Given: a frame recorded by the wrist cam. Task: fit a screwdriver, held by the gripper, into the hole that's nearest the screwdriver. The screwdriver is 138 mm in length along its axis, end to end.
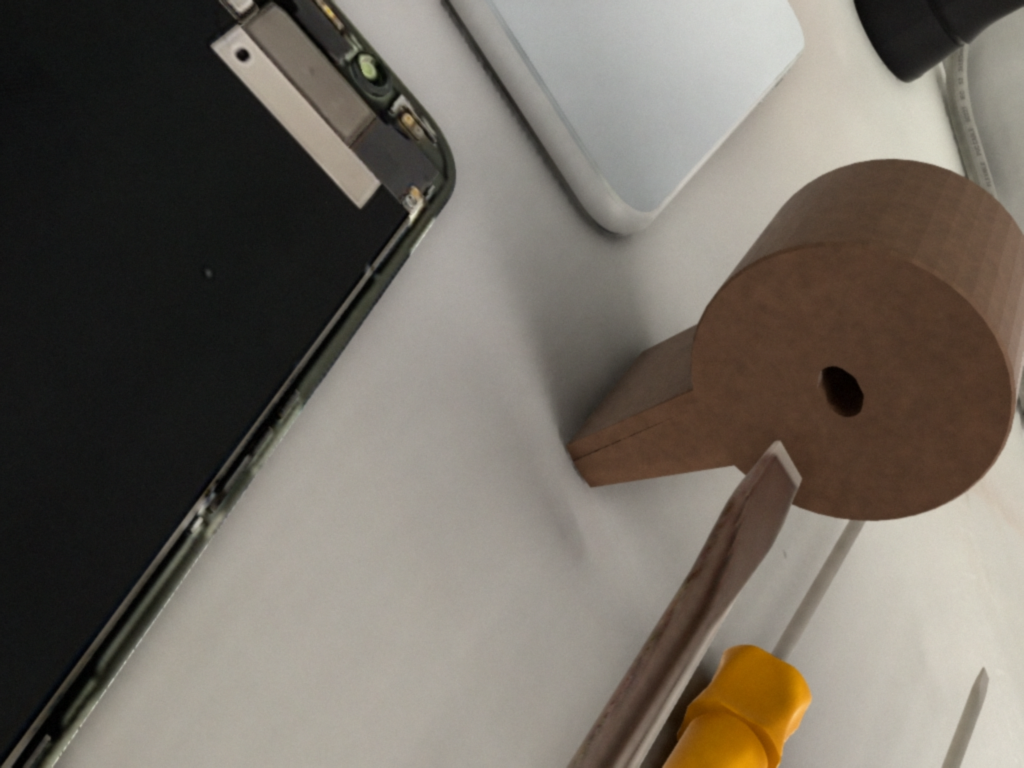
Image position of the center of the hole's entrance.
(840, 391)

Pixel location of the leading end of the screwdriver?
(788, 460)

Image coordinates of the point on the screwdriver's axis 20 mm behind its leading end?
(715, 580)

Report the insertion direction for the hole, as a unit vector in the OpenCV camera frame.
[0.46, -0.47, 0.76]

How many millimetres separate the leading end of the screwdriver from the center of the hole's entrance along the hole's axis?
27 mm

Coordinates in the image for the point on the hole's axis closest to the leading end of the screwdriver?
(790, 502)

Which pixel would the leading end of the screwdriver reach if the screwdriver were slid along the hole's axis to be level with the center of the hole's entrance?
(839, 354)

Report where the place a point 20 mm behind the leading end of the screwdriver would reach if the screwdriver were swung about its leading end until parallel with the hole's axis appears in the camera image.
(737, 564)

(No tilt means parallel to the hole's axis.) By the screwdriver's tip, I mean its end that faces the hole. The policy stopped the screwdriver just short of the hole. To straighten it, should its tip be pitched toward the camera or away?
Its tip should be pitched away from the camera.

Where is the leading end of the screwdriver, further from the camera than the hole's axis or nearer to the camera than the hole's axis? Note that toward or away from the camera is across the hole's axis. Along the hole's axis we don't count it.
nearer

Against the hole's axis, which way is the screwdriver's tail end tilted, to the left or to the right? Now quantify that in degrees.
left, 4°

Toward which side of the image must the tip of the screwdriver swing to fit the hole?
Left
